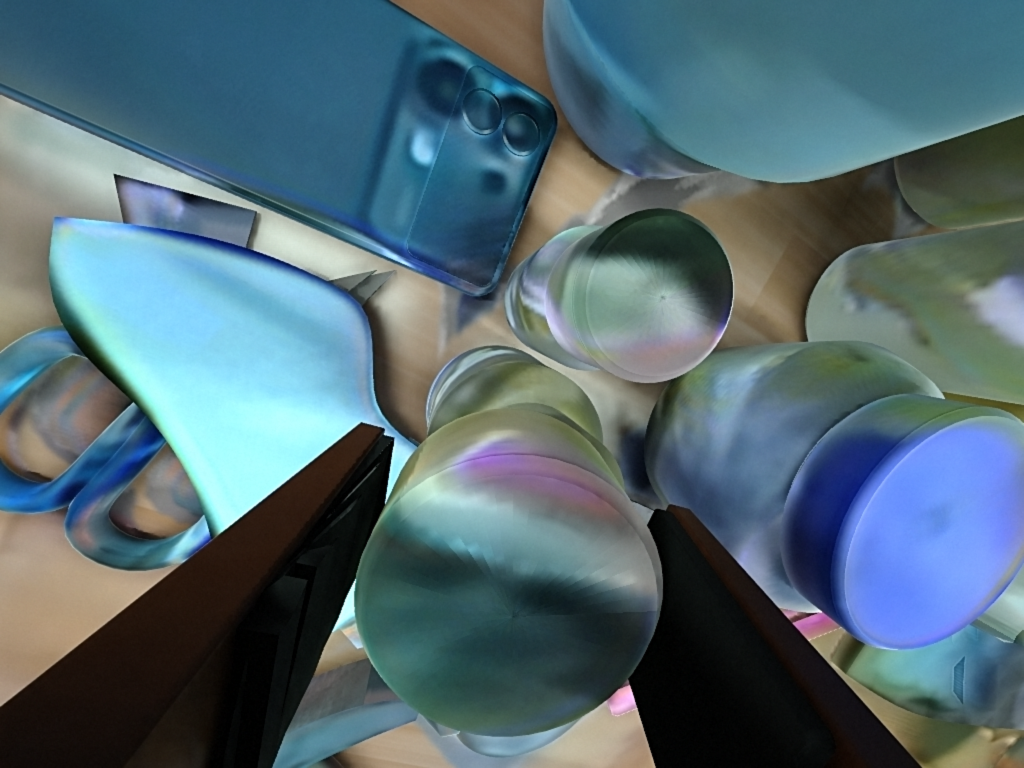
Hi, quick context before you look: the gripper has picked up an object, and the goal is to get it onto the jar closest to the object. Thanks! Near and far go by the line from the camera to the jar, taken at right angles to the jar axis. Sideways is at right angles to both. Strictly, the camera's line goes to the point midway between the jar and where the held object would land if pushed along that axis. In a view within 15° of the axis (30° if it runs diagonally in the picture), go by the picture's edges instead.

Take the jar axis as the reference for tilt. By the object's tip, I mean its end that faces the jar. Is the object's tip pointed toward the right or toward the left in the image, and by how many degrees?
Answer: Toward the right, 8°
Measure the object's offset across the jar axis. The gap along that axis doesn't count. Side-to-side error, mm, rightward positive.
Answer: -10 mm
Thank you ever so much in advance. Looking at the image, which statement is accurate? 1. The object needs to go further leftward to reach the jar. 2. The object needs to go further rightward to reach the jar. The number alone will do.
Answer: 2
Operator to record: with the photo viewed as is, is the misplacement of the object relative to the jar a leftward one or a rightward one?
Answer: Leftward
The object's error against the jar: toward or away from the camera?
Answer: Toward
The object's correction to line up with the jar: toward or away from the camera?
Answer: Away
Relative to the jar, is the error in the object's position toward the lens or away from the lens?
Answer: Toward the lens
